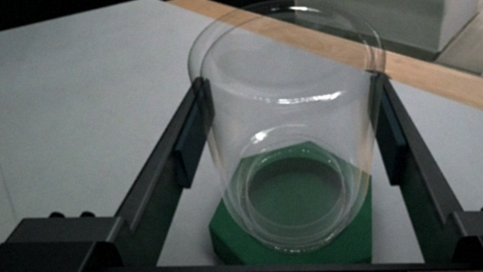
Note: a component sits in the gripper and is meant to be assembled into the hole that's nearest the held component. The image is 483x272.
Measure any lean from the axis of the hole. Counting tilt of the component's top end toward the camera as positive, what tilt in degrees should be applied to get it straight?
-9°

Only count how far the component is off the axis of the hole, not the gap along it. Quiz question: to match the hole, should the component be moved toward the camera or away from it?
Away from it

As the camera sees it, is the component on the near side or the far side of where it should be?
the near side

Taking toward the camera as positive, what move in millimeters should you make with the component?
-5 mm
